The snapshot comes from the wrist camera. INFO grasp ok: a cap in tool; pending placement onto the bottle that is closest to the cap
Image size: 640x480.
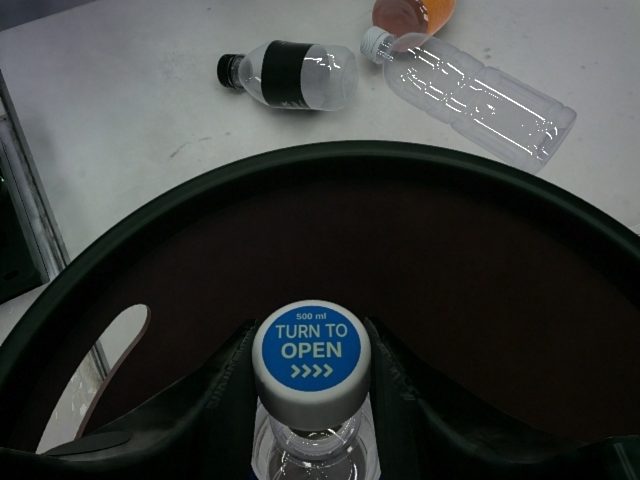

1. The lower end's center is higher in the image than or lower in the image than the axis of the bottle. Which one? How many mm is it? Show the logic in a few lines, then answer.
Lower end at [313, 375], bottle at [314, 402]
Gap along the axis ≈ 21.8 mm
Pushed straight on, it lands at [314, 394]
Its miss has a component of 7.4 px up in the image
Scale that way ≈ 3.32 px/mm
Offset = 7.4 / 3.32 = 2.2 mm
=> Higher, 2.2 mm

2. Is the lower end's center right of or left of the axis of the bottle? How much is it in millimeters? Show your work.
Lower end at [313, 375], bottle at [314, 402]
Gap along the axis ≈ 21.8 mm
Pushed straight on, it lands at [314, 394]
Its miss has a component of 0.7 px left
Scale that way ≈ 3.25 px/mm
Offset = 0.7 / 3.25 = 0.2 mm
=> Left, 0.2 mm

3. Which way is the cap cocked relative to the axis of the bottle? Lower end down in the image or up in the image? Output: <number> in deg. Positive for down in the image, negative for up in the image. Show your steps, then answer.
Lower end at [313, 375]
10 mm back along its center line: [311, 356]
If it were straight, that would be at [312, 364]
The difference has a component of 9.0 px up in the image
At about 3.85 px/mm, that's 9.0 / 3.85 = 2.3 mm
Its tail end leans asin(2.3 / 10) = 13° that way, so its lower end points down in the image
=> +13

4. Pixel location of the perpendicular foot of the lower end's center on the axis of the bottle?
[313, 383]

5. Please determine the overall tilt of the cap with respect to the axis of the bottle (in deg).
14°
